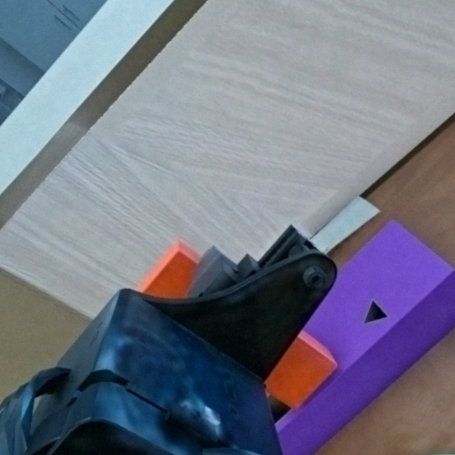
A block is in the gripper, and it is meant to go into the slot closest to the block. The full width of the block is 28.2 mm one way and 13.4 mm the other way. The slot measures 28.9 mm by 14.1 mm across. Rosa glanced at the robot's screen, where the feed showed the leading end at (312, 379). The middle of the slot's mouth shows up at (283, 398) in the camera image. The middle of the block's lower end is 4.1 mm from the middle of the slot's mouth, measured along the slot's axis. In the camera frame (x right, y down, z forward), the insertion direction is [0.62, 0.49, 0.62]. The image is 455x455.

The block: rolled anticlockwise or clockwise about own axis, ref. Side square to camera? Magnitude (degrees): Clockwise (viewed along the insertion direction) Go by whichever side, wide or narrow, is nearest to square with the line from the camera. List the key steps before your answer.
Across its leading end, its midline runs from (292, 401) to (333, 357)
Square to the camera, that would run from (295, 406) to (329, 352)
So it's rolled about 20° clockwise
Answer: clockwise, 20°

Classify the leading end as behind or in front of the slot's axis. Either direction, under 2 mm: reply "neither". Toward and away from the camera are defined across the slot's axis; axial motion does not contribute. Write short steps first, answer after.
Leading end at (312, 379), slot at (283, 398)
Gap along the axis ≈ 4.1 mm
Pushed straight in, it lands at (317, 382)
Its miss has a component of 25.0 px toward the viewer
Scale that way ≈ 1.71 px/mm
Offset = 25.0 / 1.71 = 14.6 mm
Answer: in front

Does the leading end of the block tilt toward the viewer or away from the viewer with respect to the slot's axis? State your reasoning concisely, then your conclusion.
If it were straight, the block would be seen about 38° from end-on
It's seen about 55° from end-on
Its rear end leans 55 - 38 = 17° away from the viewer, so its leading end points toward the viewer
Answer: toward

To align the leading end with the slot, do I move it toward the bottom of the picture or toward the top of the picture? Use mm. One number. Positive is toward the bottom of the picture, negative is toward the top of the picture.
13.4

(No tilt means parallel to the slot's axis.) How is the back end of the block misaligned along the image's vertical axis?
Tilted up

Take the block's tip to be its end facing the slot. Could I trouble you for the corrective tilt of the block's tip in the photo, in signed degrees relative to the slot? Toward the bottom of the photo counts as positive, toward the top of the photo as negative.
-6°

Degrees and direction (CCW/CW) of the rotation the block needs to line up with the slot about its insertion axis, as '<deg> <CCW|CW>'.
2 CW

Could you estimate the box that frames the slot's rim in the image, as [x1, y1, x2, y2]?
[257, 367, 311, 430]

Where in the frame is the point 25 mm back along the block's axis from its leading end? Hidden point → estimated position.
(272, 351)

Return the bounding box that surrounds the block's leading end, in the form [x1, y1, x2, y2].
[288, 349, 338, 411]

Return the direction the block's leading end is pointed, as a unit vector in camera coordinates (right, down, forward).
[0.73, 0.59, 0.35]

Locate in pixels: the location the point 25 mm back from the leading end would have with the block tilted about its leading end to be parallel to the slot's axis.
(279, 361)
